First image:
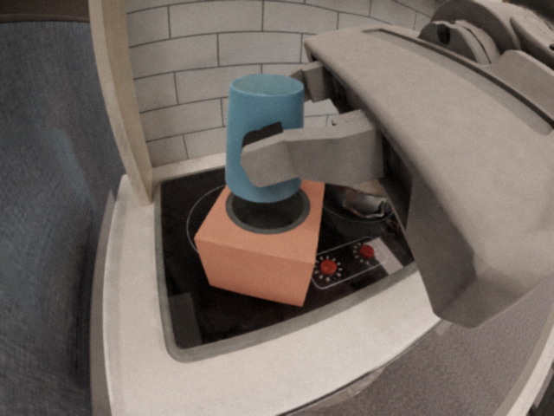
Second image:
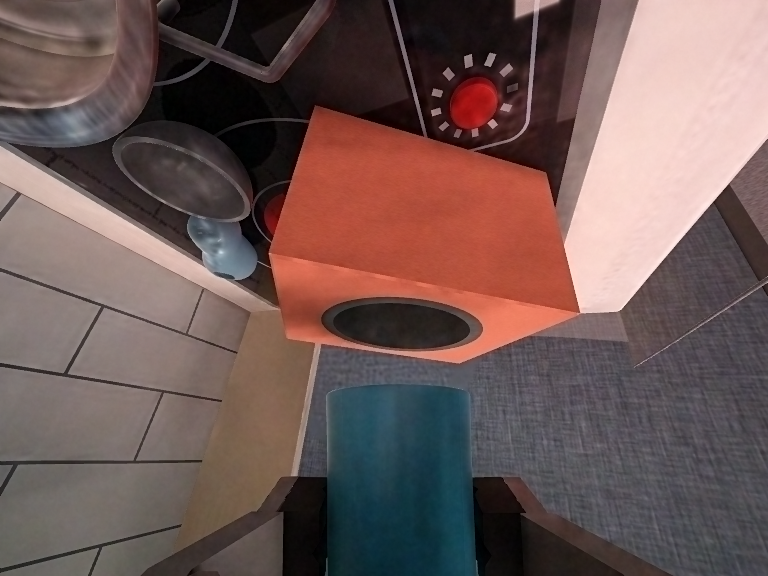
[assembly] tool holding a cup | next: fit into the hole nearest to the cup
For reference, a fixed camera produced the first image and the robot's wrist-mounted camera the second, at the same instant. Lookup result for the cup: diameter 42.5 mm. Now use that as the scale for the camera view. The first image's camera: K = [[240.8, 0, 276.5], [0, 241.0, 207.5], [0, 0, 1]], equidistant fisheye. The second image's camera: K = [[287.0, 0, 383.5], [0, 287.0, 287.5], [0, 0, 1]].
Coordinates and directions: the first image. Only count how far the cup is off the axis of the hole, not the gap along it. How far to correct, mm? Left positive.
-2.5 mm
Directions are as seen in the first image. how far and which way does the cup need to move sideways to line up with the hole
2.5 mm right
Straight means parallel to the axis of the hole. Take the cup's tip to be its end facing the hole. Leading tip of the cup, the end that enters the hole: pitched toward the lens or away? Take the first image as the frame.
Away
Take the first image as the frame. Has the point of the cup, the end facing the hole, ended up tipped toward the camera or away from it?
Away from it
